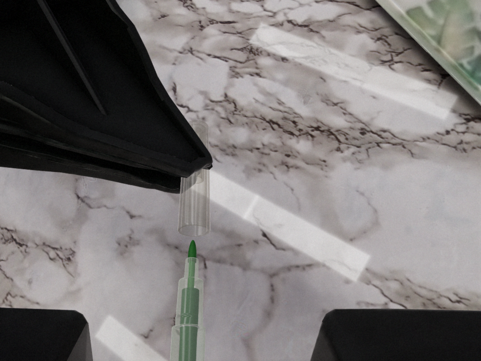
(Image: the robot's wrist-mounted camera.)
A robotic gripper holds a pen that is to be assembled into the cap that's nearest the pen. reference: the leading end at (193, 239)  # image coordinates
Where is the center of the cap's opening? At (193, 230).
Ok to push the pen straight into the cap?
No. Shift the pen 3.2 mm farther from the camera. Then guide it straight in.
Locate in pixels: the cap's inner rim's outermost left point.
(180, 230)
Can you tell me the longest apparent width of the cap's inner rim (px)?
26 px
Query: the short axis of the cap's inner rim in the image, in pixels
10 px
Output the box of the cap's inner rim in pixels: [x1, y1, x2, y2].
[180, 225, 207, 235]
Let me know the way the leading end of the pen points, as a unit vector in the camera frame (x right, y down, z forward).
[0.00, -0.88, 0.48]
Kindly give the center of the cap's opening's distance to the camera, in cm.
16.4 cm
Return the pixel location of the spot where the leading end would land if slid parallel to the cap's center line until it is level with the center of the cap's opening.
(193, 227)
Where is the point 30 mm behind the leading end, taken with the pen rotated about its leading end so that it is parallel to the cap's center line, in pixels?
(190, 338)
